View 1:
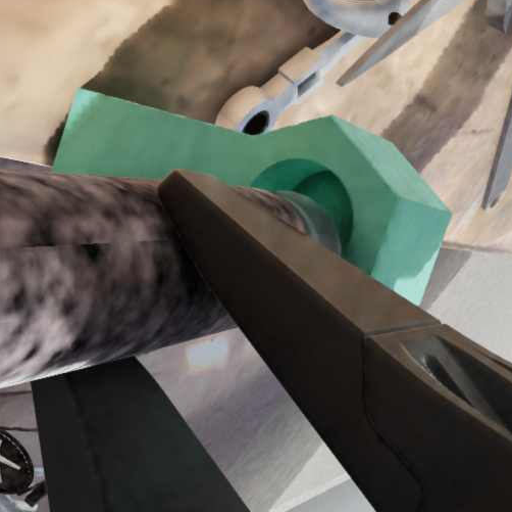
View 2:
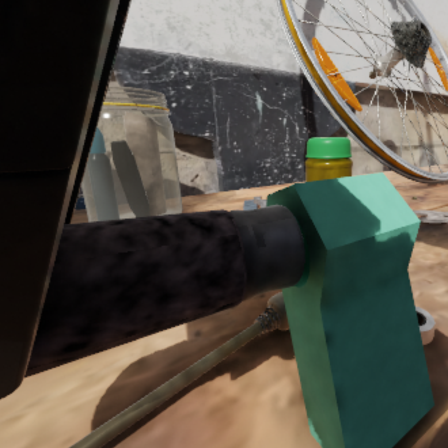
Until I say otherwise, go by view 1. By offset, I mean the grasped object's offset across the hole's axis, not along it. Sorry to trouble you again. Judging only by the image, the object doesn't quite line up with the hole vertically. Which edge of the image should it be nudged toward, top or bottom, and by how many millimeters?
Top, 6.1 mm
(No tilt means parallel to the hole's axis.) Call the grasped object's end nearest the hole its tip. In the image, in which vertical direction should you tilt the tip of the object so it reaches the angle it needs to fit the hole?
Down
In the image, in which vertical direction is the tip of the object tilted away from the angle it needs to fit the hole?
Up
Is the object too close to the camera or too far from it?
Too close
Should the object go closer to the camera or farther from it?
Farther
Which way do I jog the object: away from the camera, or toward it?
away
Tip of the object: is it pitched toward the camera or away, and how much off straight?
Away, 1.8°
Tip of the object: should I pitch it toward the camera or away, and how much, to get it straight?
Toward, 1.8°
